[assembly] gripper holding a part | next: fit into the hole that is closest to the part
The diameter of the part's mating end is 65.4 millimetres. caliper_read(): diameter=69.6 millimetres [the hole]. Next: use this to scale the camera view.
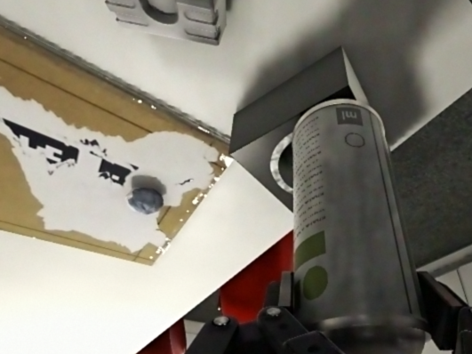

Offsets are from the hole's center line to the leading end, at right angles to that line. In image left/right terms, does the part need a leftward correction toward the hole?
Yes

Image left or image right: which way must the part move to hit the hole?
Image left

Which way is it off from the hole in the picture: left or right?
Right

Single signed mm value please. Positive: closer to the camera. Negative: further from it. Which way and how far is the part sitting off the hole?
31.4
